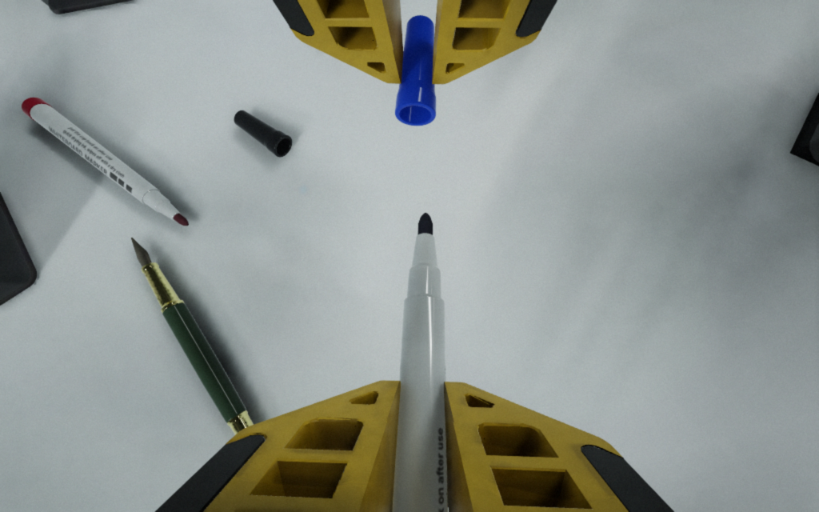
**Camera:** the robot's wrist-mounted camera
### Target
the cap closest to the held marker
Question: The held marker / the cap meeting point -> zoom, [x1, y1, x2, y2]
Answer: [310, 70, 560, 320]
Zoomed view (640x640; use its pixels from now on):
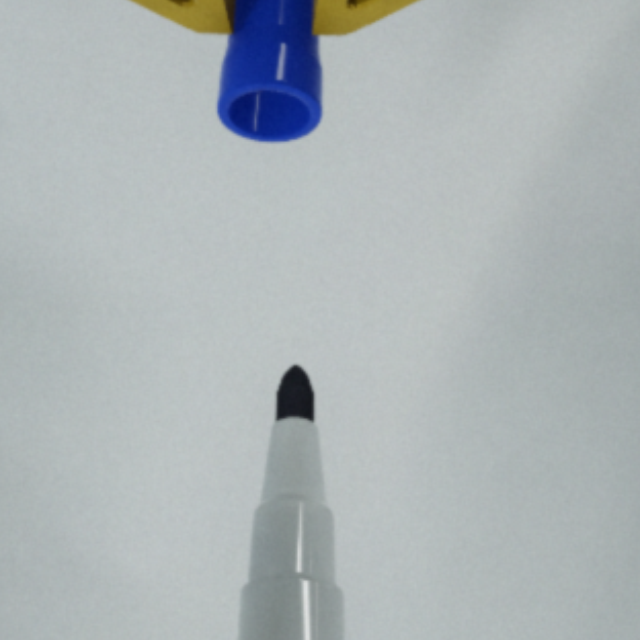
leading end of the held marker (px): (295, 367)
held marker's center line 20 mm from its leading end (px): (293, 516)
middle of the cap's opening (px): (269, 115)
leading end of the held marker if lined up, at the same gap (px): (254, 371)
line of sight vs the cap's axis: 58 degrees
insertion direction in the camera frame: [0.06, -0.98, 0.19]
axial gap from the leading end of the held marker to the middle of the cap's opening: 35.1 mm
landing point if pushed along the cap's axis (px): (308, 105)
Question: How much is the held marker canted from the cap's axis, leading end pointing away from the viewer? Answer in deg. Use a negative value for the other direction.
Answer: 16
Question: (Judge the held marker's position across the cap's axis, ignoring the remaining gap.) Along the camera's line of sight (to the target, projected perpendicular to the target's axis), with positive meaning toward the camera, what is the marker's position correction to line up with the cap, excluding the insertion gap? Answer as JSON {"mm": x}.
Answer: {"mm": -2.6}
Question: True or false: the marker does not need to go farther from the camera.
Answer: False
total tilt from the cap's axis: 16 degrees
